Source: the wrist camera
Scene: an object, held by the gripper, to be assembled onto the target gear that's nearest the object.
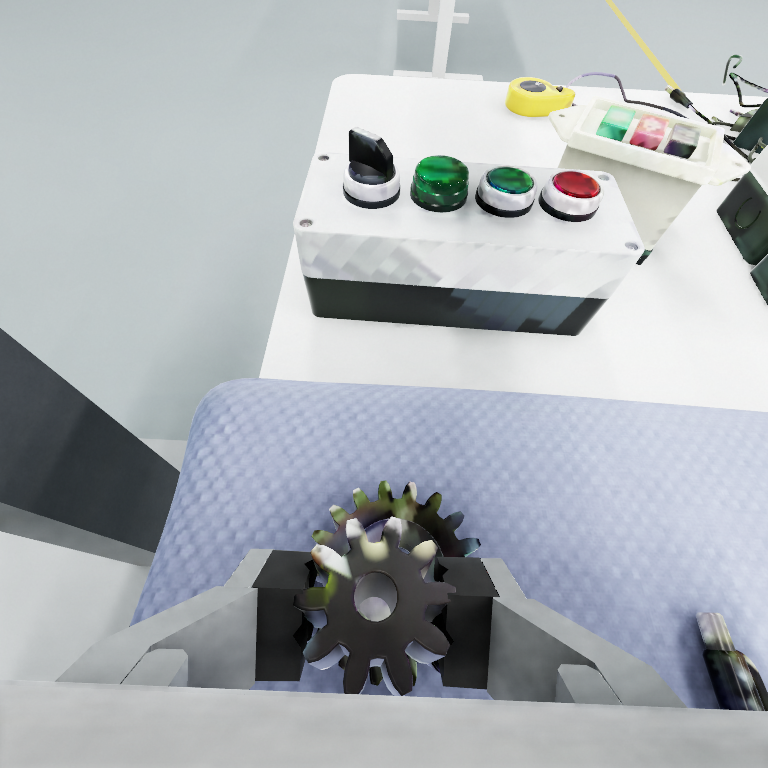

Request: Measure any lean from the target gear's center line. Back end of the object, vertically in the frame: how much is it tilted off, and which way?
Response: 7°, up
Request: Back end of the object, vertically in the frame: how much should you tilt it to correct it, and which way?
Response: 7°, down
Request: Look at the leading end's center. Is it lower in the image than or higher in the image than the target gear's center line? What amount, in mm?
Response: 10.7 mm lower
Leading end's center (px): (373, 616)
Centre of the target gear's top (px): (396, 570)
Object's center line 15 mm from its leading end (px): (374, 605)
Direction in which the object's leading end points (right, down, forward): [-0.03, 0.62, 0.78]
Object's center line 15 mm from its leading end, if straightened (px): (374, 615)
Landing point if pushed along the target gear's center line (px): (373, 617)
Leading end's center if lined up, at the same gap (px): (398, 566)
